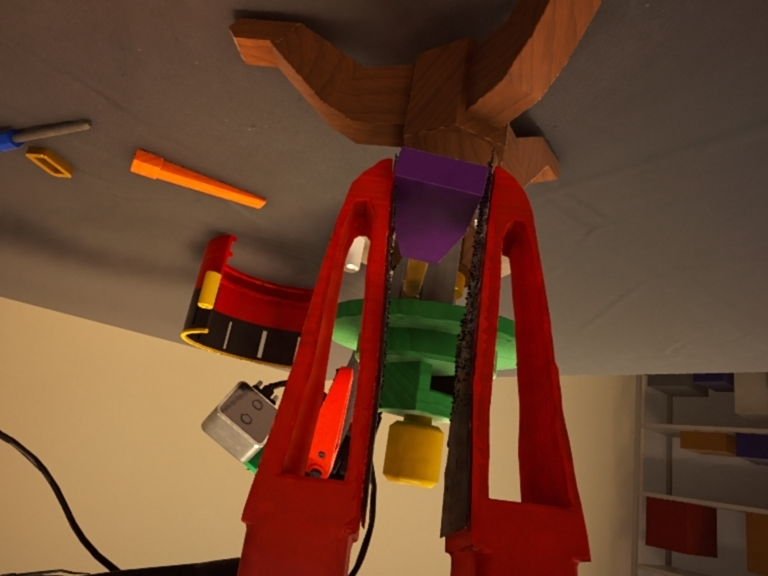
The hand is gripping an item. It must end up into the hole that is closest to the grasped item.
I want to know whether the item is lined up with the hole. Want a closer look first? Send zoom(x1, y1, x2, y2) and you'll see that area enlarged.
zoom(360, 230, 460, 330)
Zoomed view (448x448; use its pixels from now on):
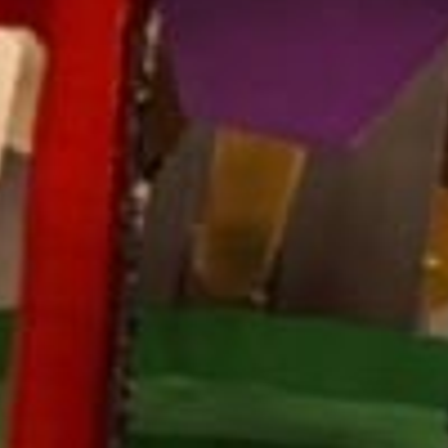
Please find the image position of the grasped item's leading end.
(231, 263)
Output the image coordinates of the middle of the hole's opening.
(228, 276)
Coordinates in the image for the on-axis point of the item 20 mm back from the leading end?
(255, 170)
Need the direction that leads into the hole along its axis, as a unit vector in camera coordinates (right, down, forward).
[0.06, 0.31, 0.95]
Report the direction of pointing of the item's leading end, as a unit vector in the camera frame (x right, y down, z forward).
[-0.02, 0.28, 0.96]
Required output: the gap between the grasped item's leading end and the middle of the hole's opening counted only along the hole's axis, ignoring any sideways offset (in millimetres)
4
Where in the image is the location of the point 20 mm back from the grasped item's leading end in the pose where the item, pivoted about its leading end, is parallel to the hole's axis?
(225, 159)
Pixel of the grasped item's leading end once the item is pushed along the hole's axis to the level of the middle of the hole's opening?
(232, 279)
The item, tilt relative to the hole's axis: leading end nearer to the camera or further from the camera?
further
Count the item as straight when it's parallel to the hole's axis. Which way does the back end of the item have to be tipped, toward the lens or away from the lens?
Away from the lens
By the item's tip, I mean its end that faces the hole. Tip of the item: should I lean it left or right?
Right.
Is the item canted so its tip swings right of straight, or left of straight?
Left
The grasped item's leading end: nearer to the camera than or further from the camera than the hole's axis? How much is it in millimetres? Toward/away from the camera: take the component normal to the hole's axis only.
0 mm
